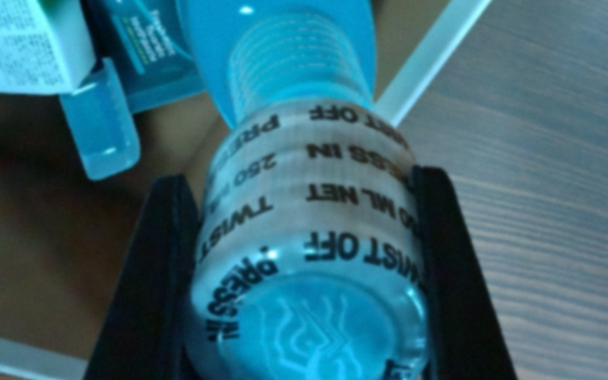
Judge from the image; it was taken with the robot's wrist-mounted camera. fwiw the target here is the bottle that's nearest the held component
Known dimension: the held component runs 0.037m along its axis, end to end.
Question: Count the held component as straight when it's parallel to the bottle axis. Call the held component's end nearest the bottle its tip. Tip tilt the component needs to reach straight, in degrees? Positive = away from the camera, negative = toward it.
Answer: -6°

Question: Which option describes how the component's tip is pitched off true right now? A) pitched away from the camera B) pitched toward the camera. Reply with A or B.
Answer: A

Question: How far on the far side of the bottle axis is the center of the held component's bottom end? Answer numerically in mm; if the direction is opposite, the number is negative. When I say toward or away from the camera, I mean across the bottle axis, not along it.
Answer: -5.1

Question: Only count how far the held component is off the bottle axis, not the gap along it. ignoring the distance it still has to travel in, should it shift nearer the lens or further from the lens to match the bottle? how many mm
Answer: further from the lens, 5.1 mm

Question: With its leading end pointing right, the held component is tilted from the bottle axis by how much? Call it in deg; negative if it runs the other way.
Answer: 9

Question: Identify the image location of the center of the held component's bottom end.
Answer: [314, 179]

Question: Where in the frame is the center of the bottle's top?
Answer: [312, 139]

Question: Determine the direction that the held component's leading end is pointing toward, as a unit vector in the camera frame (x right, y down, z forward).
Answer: [-0.03, -0.53, 0.85]

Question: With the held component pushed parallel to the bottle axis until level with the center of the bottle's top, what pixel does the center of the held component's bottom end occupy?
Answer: [298, 118]

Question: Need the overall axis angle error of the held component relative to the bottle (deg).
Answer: 11
